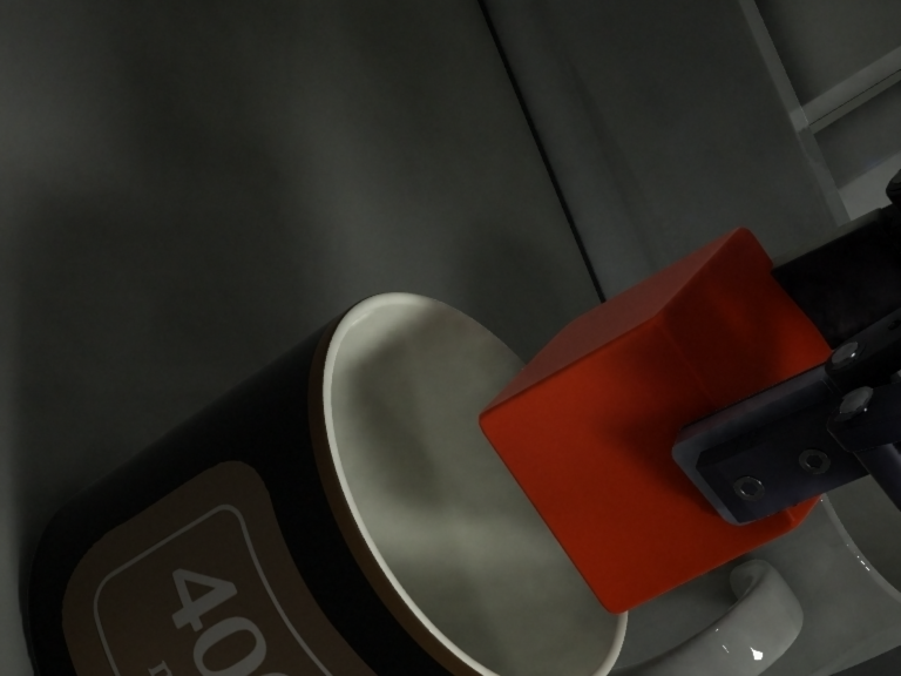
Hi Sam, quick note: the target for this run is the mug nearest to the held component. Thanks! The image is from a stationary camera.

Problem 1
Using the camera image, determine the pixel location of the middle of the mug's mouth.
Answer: (482, 490)
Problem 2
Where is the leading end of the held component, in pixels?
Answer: (588, 467)
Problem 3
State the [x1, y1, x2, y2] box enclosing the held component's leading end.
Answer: [469, 322, 698, 620]
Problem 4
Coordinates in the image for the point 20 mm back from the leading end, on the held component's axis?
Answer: (660, 429)
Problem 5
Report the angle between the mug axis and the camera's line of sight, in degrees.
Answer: 58
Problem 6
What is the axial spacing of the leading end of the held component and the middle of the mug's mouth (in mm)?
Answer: 8.6
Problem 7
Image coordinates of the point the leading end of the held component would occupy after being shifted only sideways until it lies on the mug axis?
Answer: (514, 472)
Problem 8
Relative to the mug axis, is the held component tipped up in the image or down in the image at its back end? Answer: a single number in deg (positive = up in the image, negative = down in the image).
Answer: -1
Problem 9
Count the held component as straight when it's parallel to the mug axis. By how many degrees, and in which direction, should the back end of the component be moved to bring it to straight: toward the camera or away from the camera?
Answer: 5°, away from the camera
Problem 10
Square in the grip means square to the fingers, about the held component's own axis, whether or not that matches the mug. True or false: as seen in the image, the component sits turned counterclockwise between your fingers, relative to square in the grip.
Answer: False
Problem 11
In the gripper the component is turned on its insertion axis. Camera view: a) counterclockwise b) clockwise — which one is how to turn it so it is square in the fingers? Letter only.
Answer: a
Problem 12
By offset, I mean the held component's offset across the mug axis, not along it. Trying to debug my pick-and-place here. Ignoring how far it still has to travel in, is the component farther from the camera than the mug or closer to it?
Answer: Farther
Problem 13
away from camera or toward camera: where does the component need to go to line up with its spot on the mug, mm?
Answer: toward camera, 26.9 mm
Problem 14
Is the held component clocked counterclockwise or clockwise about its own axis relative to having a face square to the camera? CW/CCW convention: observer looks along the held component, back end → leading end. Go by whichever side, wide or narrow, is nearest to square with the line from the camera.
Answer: Counterclockwise
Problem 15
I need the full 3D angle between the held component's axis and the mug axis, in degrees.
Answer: 5
